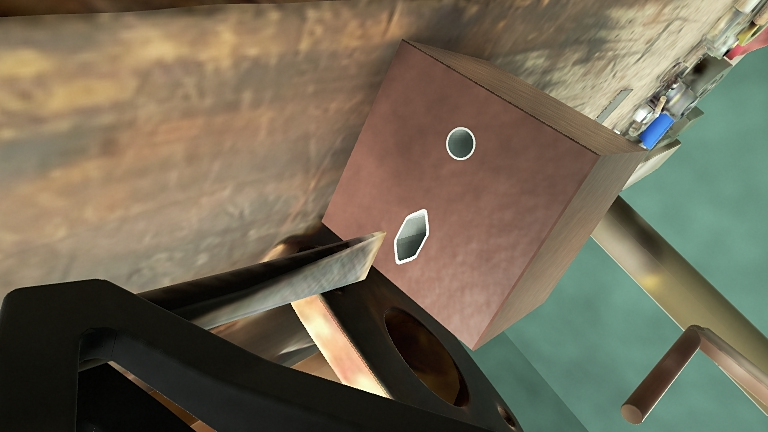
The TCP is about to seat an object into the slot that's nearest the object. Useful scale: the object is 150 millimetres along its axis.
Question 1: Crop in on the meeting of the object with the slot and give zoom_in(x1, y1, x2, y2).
zoom_in(250, 90, 590, 430)
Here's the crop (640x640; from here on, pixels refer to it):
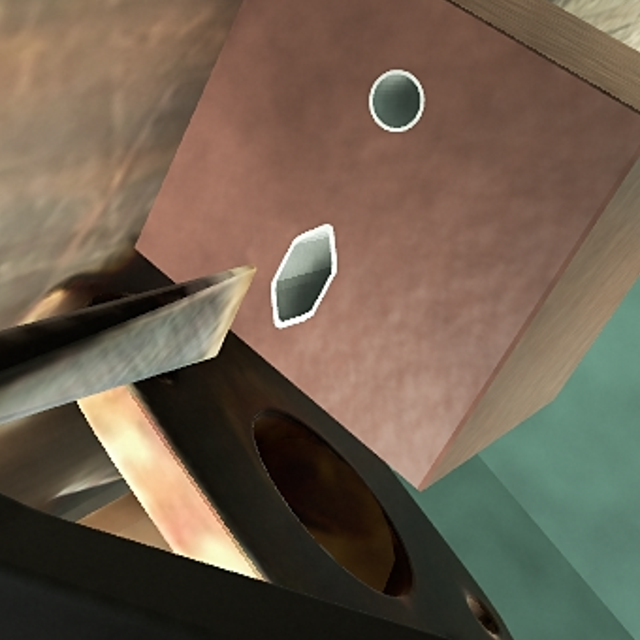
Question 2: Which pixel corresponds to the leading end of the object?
x=233, y=311
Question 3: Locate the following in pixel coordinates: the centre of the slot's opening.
x=303, y=277
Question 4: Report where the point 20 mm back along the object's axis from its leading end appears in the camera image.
x=139, y=337
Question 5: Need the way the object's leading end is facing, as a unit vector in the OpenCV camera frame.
[0.60, -0.12, 0.79]
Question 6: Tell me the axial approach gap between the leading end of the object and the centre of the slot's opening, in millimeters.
27
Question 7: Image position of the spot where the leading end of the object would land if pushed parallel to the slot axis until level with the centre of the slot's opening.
x=329, y=283
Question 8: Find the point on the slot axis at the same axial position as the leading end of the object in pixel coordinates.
x=205, y=304
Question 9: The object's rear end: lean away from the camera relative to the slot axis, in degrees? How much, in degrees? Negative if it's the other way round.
1
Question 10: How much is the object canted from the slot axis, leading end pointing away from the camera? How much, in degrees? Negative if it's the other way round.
-1
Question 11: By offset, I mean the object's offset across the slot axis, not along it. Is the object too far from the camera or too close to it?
Too close to the camera, by 5 mm.
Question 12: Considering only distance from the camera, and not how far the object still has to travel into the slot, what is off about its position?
It is too close to the camera
